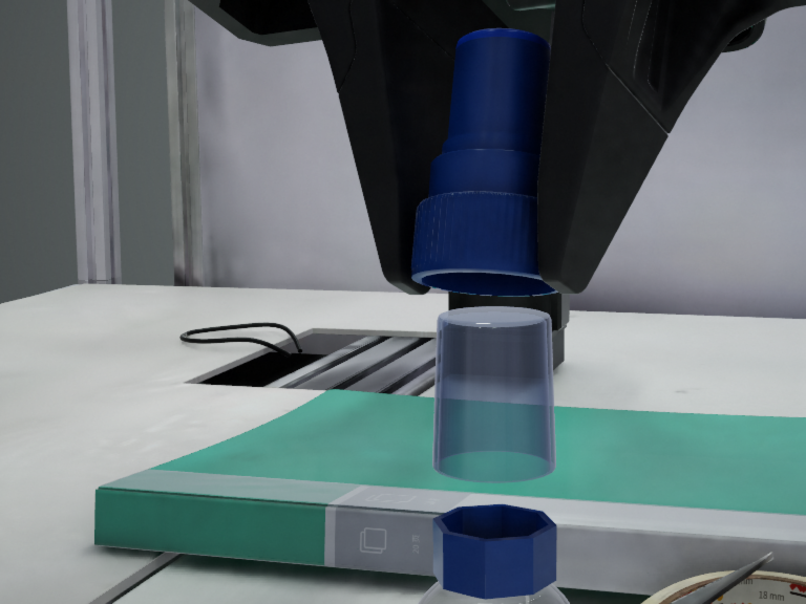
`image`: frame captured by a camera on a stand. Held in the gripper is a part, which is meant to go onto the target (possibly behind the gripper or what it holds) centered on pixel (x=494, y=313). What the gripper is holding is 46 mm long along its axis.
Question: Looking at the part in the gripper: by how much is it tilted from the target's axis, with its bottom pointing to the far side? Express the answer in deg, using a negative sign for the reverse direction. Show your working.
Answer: If it were straight, the part would be seen about 83° from end-on
It's seen about 99° from end-on
Its top leans 99 - 83 = 16° to the far side, so its bottom points to the near side
=> -16

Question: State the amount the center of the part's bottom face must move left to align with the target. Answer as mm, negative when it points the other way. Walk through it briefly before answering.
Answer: Bottom at [489, 284], target at [494, 313]
Gap along the axis ≈ 5.5 mm
Pushed straight on, it lands at [489, 315]
Its miss has a component of 4.9 px left
Scale that way ≈ 5.56 px/mm
Offset = 4.9 / 5.56 = 0.9 mm
=> -0.9

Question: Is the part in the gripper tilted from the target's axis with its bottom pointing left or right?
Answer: left

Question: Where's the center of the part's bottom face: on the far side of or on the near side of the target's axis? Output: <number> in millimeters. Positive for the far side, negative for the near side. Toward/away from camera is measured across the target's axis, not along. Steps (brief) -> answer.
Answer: Bottom at [489, 284], target at [494, 313]
Gap along the axis ≈ 5.5 mm
Pushed straight on, it lands at [489, 315]
Its miss has a component of 1.2 px to the near side
Scale that way ≈ 0.84 px/mm
Offset = 1.2 / 0.84 = 1.4 mm
=> -1.4
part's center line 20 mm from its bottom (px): [495, 176]
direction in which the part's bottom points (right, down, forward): [-0.07, 0.99, -0.15]
